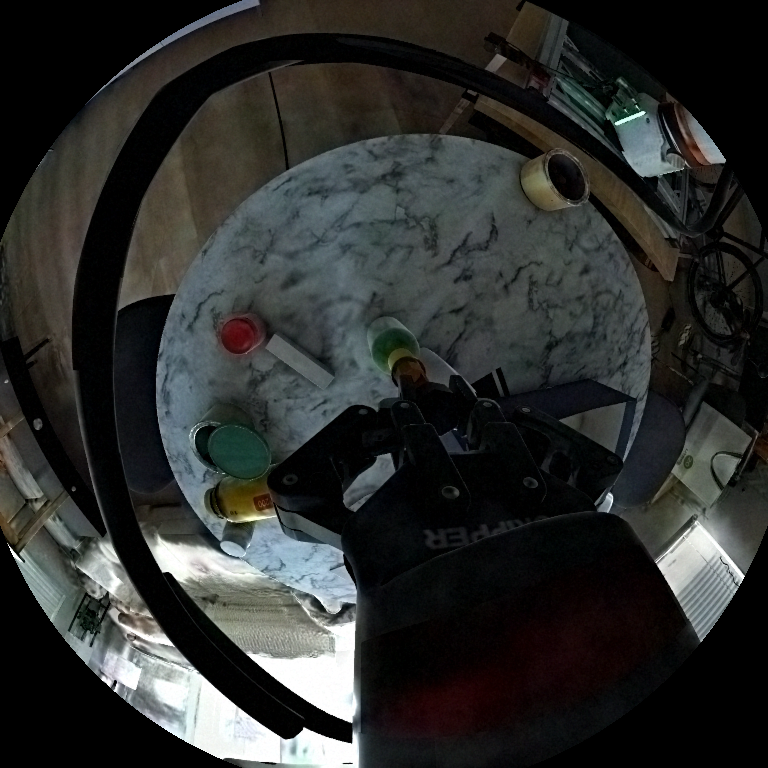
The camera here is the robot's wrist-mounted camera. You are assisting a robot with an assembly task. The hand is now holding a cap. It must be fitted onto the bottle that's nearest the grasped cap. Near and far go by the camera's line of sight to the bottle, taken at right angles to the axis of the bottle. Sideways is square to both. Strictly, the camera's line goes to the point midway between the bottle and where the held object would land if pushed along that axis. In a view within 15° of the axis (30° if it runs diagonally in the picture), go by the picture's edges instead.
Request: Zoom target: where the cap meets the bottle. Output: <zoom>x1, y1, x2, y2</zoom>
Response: <zoom>380, 340, 480, 440</zoom>
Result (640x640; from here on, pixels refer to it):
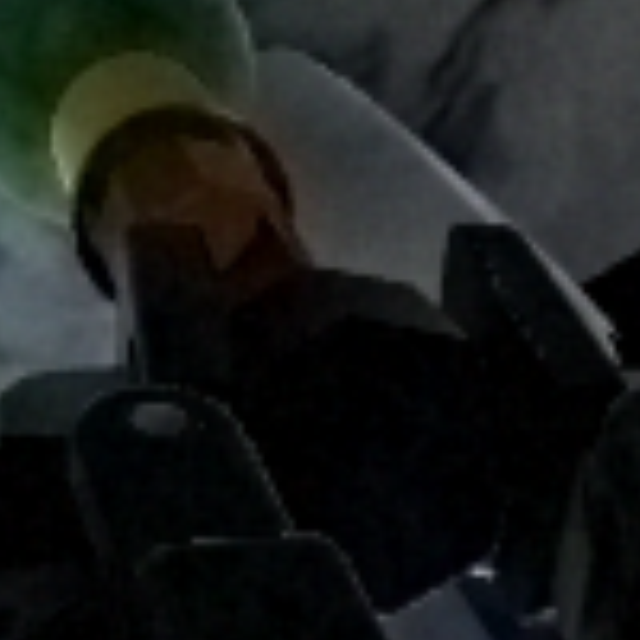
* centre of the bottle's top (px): [215, 275]
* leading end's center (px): [322, 399]
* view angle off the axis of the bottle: 24°
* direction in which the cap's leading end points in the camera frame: [-0.04, -0.24, 0.97]
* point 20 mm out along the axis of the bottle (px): [256, 346]
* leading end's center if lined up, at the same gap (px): [295, 414]
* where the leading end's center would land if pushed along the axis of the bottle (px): [238, 262]
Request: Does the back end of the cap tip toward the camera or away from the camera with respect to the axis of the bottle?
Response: toward
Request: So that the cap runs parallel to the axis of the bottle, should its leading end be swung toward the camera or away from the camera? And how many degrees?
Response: 8° toward
